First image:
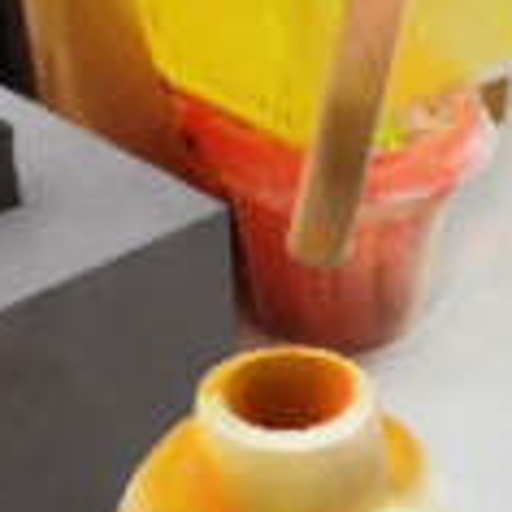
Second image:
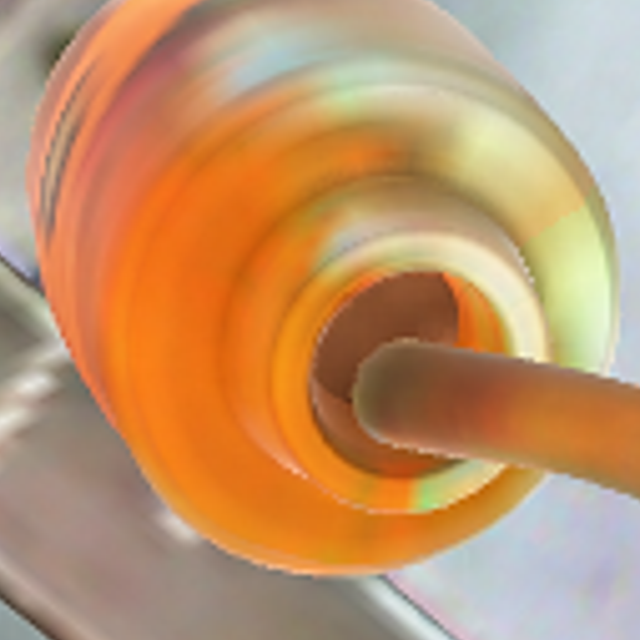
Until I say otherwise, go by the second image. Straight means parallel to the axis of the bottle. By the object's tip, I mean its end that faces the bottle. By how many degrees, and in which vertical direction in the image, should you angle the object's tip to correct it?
4° up
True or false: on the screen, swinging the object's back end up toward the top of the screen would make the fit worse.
True
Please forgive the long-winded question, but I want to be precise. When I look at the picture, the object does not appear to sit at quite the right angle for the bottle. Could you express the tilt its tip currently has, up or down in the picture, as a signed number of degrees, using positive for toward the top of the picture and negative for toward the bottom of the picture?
-4°
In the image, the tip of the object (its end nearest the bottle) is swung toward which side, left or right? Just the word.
left
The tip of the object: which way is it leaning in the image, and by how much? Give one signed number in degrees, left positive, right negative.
10°
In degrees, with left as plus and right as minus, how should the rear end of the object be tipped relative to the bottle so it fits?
+10°
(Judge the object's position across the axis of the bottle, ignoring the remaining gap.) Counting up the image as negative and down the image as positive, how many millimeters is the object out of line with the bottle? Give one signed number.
-3.4 mm
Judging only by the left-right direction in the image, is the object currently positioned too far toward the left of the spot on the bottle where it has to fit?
Yes
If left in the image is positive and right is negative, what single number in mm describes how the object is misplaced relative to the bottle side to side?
+4.0 mm
